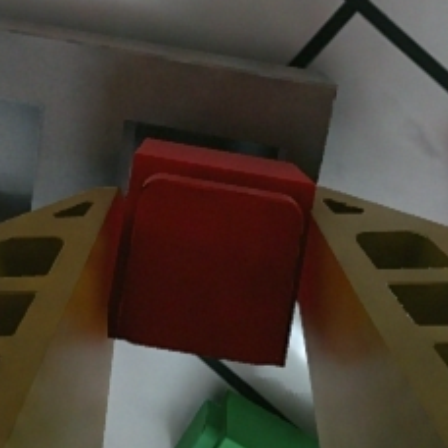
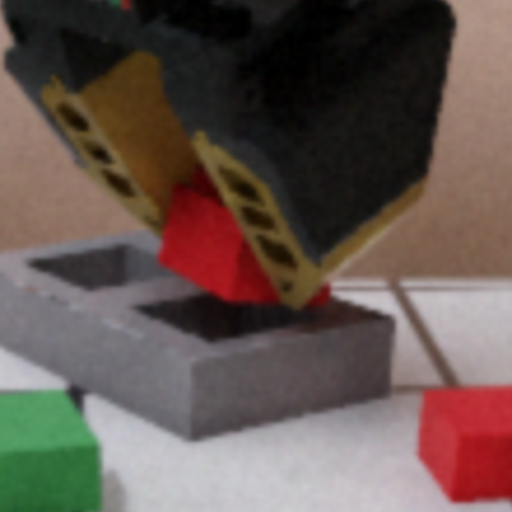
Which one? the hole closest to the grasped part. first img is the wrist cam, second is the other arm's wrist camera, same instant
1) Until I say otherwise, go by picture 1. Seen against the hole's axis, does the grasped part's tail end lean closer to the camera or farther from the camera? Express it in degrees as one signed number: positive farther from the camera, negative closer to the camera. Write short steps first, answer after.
If it were straight, the grasped part would be seen about 27° from end-on
It's seen about 18° from end-on
Its tail end leans 27 - 18 = 9° closer to the camera, so its leading end points farther from the camera
Final answer: -9
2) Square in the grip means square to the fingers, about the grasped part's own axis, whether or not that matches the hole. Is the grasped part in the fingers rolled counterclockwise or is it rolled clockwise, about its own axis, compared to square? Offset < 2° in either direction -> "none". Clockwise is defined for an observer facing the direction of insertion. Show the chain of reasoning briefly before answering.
Across its leading end, its midline runs from (132,212) to (280,237)
Square in the fingers, that would run from (131,225) to (281,224)
So it's rolled about 10° clockwise
Final answer: clockwise
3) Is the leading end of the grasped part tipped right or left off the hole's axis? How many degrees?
4° left
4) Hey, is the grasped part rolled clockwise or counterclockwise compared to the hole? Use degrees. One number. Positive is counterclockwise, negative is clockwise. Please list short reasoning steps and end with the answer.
Across its leading end, its midline runs from (132,212) to (280,237)
Matched to the hole, that would run from (132,212) to (280,236)
So it's rolled about 0°
Final answer: 0
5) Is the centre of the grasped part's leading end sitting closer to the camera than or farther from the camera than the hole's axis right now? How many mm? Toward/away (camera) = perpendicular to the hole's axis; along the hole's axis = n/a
1.6 mm closer
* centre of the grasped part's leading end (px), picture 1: (206,224)
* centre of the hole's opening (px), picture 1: (192,211)
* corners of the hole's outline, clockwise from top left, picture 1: (124,119), (287,149), (257,300), (103,268)
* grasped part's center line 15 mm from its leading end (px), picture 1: (209,252)
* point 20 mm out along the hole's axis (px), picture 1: (179,258)
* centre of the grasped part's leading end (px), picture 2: (242,283)
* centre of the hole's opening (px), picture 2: (227,313)
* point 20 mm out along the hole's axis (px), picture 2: (230,229)
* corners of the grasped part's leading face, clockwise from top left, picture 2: (156,262), (254,266), (328,304), (228,302)
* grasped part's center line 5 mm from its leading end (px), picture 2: (246,262)
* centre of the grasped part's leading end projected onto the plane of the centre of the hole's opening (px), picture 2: (240,316)
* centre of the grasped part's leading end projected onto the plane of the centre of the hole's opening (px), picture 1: (209,208)
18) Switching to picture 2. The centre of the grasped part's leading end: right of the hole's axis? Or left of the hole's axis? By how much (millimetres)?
3.5 mm right
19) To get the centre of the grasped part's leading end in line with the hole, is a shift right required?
no
